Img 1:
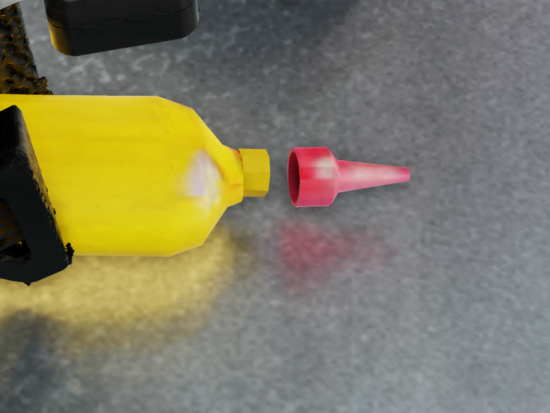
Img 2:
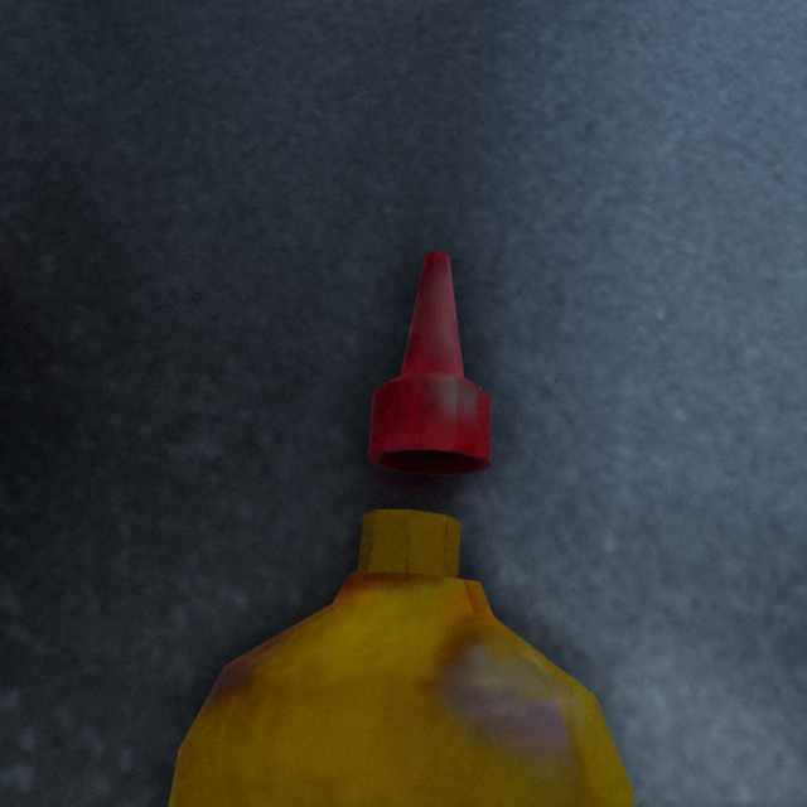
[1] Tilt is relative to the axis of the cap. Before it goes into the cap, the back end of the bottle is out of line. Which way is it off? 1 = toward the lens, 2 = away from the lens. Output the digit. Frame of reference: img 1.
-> 1
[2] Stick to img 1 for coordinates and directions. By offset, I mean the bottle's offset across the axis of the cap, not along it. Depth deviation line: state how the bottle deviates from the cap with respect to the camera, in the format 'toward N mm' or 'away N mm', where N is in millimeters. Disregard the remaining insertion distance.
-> away 1.5 mm
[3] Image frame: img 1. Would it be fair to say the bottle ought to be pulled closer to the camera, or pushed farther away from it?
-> pulled
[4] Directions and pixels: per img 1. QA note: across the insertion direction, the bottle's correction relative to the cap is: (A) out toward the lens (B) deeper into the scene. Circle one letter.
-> A
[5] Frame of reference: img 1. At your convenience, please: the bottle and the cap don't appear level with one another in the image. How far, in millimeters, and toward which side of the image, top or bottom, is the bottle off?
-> Toward the top, 1.6 mm
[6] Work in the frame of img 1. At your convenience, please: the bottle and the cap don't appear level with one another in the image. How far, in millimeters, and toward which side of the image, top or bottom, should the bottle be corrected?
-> Toward the bottom, 1.6 mm
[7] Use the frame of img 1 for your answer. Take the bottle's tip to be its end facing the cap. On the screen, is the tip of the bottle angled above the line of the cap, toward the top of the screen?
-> No
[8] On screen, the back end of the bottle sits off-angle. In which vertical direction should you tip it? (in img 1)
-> Down
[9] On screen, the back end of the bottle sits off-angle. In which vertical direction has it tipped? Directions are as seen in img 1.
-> Up
